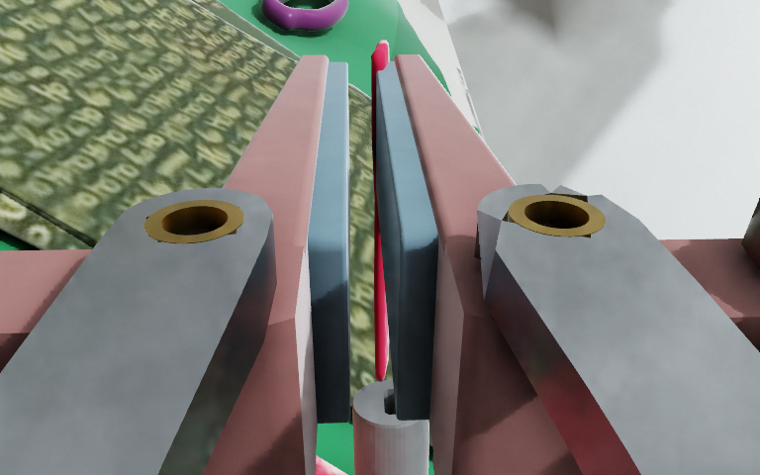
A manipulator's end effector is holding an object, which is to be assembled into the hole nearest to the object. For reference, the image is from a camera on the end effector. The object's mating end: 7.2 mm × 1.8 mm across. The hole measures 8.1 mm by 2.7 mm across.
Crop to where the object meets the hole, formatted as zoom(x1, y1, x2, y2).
zoom(270, 230, 500, 460)
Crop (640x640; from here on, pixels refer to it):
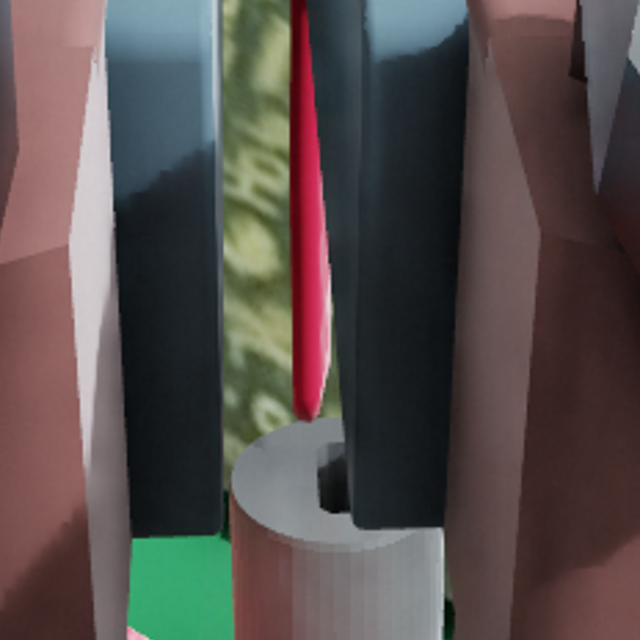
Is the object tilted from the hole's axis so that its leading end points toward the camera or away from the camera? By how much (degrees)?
away, 4.4°
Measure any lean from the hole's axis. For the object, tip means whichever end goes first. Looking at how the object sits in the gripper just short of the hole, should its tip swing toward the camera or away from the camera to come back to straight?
Its tip should swing 4.4° toward the camera.
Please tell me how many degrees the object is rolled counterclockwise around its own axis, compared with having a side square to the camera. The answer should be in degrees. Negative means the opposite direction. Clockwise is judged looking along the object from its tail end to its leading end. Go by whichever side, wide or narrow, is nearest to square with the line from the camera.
-10.3
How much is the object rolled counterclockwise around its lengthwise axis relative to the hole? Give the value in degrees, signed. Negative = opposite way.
-12.1
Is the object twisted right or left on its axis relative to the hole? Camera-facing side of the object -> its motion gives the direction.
left
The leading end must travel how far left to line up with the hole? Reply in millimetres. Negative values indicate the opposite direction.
-1.7
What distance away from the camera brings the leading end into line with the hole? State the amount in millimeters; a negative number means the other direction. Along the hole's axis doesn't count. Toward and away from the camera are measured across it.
-4.6
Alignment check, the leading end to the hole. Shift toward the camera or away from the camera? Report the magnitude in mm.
toward, 4.6 mm
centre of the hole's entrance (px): [337, 476]
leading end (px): [311, 397]
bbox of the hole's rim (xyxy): [315, 442, 359, 513]
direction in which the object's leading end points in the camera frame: [0.00, 0.90, 0.44]
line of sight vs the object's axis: 52.7°
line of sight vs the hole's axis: 54.7°
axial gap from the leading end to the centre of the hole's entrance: 3.3 mm
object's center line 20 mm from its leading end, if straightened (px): [308, 137]
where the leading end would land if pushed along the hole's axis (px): [312, 438]
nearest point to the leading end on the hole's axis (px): [336, 435]
